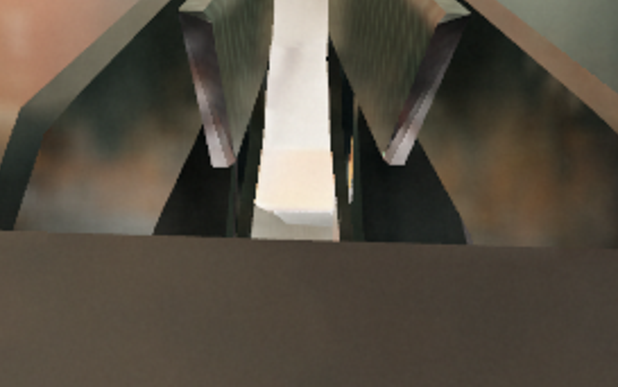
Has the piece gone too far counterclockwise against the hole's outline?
Yes

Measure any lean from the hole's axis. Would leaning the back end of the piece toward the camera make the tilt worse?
No

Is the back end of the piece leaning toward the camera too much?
No

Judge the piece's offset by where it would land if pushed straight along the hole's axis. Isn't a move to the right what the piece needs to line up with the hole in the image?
Yes

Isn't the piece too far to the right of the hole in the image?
No

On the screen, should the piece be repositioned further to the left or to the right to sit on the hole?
It should be repositioned further to the right.
